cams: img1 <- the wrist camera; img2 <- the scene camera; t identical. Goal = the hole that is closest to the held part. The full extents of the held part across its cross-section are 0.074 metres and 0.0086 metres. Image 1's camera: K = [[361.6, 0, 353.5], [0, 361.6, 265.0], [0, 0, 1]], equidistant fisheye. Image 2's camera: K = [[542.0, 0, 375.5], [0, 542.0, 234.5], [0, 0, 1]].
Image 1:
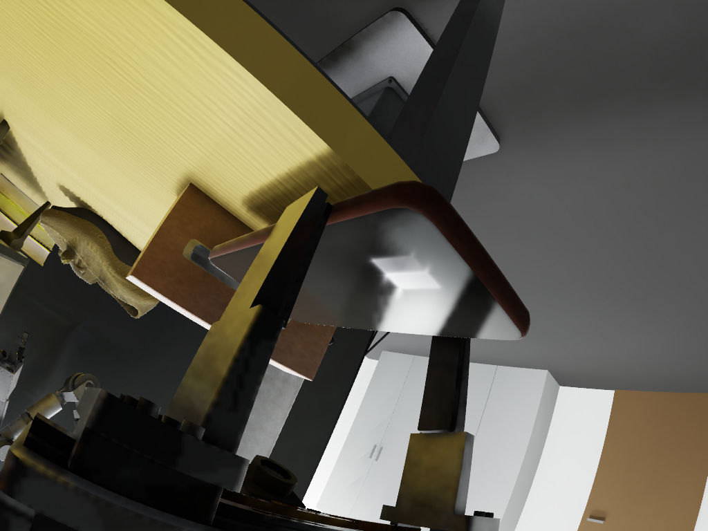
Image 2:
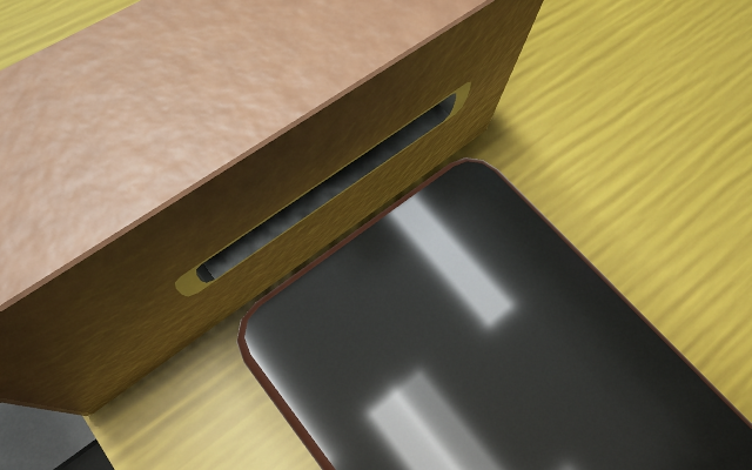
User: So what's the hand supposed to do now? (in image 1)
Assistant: Shift the held part 2.7 mm up in the image and 3.3 mm closer to the camera. Then guide it straight in.
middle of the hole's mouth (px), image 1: (242,283)
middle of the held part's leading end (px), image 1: (255,287)
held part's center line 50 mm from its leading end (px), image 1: (296,285)
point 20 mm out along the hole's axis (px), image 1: (254,282)
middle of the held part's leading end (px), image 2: (357,232)
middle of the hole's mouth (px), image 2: (337,183)
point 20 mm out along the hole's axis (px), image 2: (390,244)
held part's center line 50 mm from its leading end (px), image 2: (508,406)
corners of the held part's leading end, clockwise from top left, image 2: (234,313), (462,150), (455,167), (240,322)
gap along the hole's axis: 12.9 mm
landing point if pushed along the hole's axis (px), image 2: (323,192)
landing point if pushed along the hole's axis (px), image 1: (247,287)
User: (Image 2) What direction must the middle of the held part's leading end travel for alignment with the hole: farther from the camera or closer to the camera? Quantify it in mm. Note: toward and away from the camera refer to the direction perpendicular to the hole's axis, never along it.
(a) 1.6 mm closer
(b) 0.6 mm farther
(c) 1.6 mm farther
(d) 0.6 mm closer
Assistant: c
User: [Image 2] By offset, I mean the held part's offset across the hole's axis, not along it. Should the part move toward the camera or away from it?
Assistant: away
